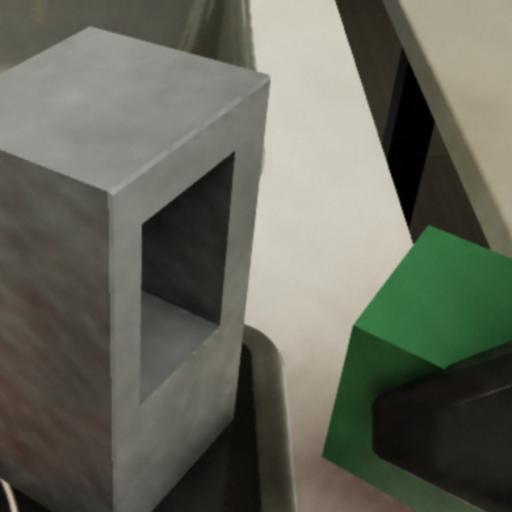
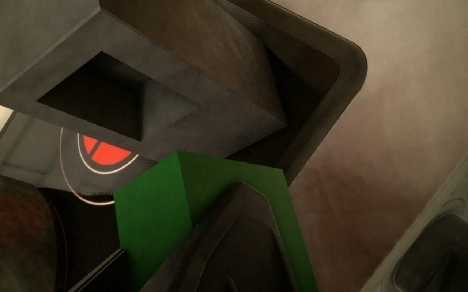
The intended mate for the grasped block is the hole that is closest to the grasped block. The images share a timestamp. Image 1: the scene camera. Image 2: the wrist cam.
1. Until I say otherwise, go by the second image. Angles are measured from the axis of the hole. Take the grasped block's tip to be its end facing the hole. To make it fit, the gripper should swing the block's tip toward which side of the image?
Right

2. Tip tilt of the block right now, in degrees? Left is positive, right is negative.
+2°

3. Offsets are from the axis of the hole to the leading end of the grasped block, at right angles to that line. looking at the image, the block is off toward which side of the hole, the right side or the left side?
the right side

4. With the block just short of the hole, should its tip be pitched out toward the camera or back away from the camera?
Back away from the camera

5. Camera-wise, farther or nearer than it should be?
Nearer

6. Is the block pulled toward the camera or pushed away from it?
pulled

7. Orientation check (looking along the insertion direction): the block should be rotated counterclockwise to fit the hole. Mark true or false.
False

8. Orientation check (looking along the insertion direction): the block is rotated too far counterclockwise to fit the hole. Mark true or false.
True
